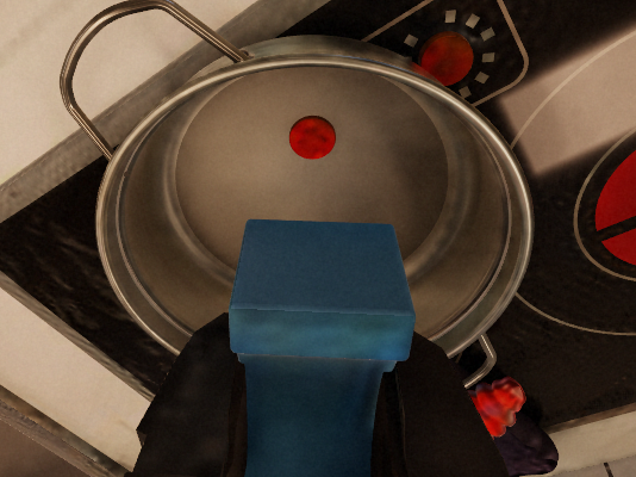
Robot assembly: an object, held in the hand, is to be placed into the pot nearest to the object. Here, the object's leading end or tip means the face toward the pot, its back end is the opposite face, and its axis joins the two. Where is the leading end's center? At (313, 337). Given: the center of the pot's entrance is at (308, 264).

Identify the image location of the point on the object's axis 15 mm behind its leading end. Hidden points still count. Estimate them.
(313, 388)
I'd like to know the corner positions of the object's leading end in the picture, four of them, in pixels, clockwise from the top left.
(246, 216), (394, 221), (365, 432), (250, 425)
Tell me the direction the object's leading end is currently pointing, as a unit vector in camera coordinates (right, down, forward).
[0.06, -0.51, 0.86]
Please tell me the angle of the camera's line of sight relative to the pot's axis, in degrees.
41.3
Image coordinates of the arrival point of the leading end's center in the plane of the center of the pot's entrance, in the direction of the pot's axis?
(313, 295)
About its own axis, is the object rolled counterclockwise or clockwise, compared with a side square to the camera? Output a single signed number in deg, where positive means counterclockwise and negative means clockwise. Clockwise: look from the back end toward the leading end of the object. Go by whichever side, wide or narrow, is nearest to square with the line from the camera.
-2.5
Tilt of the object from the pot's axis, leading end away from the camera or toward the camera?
Away
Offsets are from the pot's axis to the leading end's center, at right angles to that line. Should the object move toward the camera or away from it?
toward
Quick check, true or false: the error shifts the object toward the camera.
False
